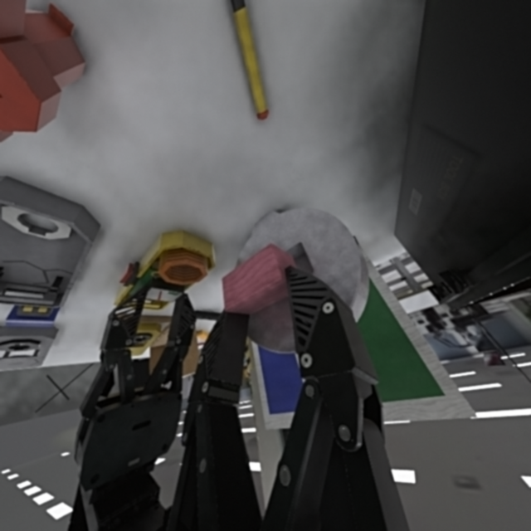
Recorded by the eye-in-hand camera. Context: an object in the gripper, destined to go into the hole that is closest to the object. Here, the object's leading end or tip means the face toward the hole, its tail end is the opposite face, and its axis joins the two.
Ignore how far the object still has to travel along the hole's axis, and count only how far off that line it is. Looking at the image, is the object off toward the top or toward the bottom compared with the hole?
It's off toward the bottom of the image.
